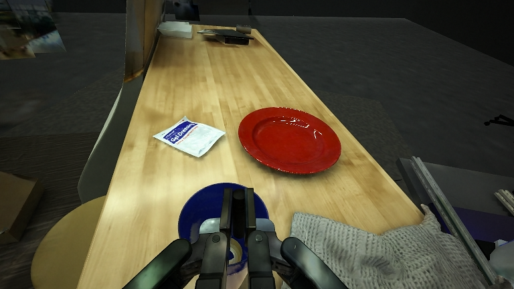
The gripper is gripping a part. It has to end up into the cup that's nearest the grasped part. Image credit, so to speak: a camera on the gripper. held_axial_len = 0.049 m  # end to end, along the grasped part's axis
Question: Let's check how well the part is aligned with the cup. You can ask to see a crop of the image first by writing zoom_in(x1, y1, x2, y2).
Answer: zoom_in(110, 49, 350, 289)
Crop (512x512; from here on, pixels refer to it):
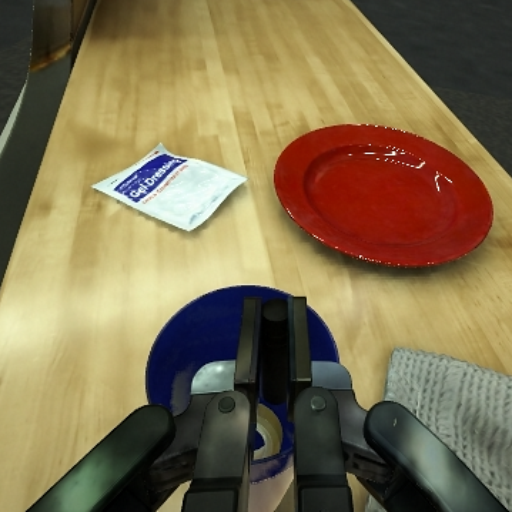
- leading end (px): [276, 391]
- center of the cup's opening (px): [246, 360]
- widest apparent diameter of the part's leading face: 29 px
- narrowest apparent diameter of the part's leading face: 26 px
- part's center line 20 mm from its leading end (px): [276, 360]
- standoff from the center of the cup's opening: 12 mm
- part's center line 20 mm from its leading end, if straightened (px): [279, 366]
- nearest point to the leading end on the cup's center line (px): [246, 346]
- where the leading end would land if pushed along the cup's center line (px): [274, 405]
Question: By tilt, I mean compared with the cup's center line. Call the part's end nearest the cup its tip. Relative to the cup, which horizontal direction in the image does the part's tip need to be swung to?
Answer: Left
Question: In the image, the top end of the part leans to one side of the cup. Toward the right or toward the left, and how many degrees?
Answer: Toward the left, 3.8°
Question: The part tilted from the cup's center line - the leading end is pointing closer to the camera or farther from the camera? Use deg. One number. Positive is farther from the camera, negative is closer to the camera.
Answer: -7.5
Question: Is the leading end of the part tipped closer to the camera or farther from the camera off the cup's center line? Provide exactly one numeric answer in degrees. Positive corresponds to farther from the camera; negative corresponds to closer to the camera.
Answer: -7.5
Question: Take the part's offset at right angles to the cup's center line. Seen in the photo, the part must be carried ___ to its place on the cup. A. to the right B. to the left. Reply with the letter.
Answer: B
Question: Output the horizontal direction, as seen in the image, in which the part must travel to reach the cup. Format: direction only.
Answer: left
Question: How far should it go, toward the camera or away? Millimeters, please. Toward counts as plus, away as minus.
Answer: -20 mm
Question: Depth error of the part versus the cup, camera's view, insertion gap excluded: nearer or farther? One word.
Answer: nearer
